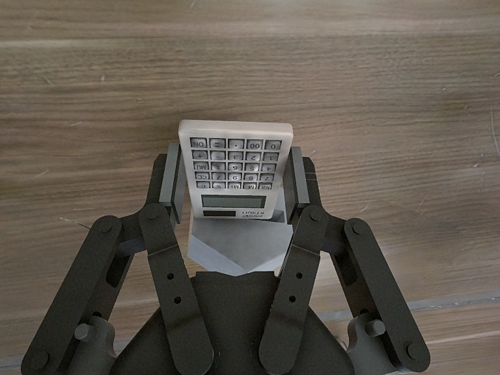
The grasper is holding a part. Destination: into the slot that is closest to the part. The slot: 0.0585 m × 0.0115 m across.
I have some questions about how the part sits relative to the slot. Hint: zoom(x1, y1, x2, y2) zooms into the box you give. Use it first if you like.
zoom(140, 80, 320, 260)
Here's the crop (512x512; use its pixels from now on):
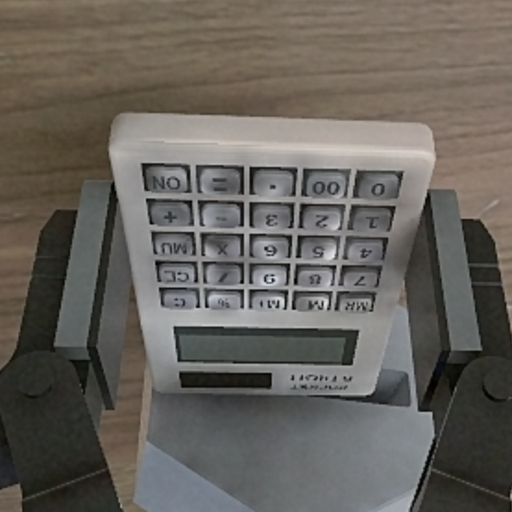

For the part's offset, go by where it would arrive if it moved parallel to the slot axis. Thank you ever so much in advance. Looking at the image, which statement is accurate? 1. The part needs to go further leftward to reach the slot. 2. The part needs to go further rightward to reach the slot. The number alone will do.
2

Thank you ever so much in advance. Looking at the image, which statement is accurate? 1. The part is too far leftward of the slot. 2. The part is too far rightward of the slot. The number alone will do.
1

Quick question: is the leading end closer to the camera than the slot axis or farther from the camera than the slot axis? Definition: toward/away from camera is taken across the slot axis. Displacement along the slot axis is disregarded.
Closer

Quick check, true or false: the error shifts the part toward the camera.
True

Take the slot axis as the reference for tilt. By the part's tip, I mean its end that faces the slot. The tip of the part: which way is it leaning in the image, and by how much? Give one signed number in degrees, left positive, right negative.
-9.2°

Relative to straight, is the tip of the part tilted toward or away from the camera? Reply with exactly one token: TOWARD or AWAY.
AWAY
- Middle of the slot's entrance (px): [306, 377]
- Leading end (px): [264, 382]
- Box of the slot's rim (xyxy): [194, 345, 412, 408]
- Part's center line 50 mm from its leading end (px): [268, 262]
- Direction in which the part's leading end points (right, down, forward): [-0.07, 0.56, 0.83]
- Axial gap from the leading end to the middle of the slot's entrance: 5.0 mm
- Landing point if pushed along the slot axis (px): [260, 392]
